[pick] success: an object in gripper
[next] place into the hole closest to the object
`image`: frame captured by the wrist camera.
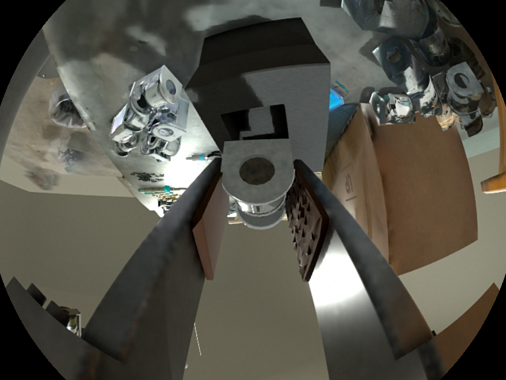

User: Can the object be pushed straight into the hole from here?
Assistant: No. Roll the object 9° anticlockwise, as seen from its rear end. Then push it straight in.
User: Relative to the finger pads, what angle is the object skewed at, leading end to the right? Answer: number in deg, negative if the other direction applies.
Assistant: 0
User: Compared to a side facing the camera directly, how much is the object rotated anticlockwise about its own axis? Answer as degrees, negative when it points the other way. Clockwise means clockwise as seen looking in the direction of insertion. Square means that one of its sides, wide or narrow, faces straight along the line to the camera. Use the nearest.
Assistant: 3
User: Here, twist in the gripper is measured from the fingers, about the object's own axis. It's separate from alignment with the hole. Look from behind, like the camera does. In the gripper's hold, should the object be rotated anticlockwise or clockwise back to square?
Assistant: It should be rotated clockwise by 5 degrees.
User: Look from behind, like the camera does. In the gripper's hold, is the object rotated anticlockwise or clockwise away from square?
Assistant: It's rotated anticlockwise by 5 degrees.
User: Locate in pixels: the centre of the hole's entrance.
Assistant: (259, 136)
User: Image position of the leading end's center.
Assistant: (259, 164)
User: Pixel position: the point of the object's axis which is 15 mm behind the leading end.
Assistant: (259, 190)
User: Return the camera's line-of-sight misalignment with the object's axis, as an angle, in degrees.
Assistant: 55
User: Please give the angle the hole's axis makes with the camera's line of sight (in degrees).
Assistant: 45
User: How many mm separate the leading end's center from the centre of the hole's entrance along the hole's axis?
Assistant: 19.5 mm
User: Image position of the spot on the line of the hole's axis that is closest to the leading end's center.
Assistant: (259, 163)
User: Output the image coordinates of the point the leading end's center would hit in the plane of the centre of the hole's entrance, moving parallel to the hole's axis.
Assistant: (260, 136)
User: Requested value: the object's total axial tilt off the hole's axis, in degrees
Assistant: 2
